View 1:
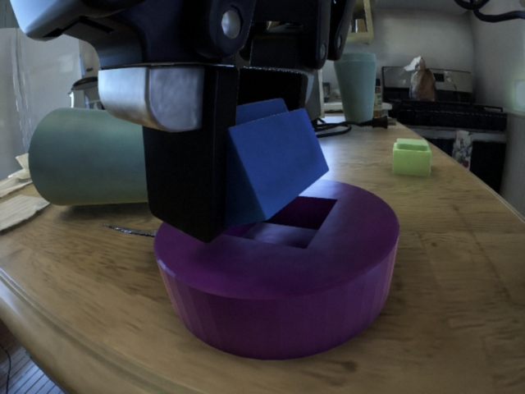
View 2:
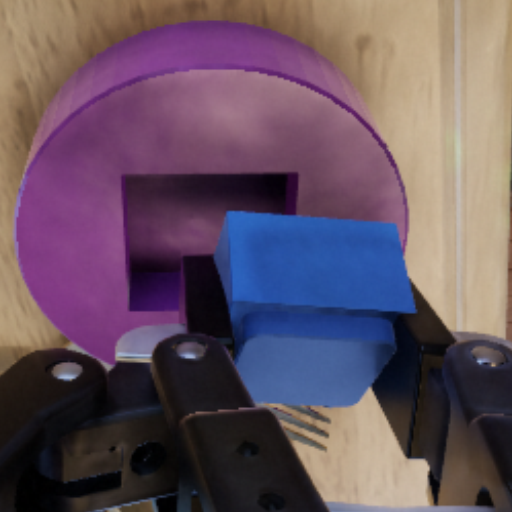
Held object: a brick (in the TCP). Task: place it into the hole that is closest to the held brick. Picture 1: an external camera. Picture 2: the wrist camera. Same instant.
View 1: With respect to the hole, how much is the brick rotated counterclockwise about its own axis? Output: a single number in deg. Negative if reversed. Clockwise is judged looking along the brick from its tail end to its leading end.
-8

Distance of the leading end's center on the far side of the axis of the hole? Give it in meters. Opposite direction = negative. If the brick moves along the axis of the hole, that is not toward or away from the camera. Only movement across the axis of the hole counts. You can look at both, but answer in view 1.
-0.0155

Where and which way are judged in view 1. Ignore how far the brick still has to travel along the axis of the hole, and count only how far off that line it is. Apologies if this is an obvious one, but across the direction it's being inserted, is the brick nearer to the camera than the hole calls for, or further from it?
nearer

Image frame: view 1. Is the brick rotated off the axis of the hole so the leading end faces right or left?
right

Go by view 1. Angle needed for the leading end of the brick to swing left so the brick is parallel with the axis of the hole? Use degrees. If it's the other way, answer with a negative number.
+17

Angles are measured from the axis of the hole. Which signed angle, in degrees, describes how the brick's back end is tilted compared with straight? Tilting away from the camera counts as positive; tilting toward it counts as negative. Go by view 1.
+10°

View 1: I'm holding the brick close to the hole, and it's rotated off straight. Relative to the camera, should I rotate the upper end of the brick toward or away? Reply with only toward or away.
toward

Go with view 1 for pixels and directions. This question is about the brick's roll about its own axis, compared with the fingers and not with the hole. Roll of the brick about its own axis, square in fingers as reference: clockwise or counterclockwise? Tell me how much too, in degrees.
5° clockwise
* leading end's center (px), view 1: [256, 202]
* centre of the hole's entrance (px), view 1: [274, 213]
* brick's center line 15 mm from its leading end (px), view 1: [235, 151]
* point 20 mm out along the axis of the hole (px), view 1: [269, 156]
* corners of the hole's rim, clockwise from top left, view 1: [200, 229], [254, 191], [337, 199], [306, 249]
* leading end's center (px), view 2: [292, 263]
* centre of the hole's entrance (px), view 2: [208, 245]
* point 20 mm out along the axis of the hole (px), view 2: [214, 306]
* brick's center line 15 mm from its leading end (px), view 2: [300, 330]
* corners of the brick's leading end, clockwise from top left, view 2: [226, 210], [397, 221], [347, 309], [200, 300]
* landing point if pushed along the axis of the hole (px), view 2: [284, 231]
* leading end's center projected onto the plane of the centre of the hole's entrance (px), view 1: [261, 237]
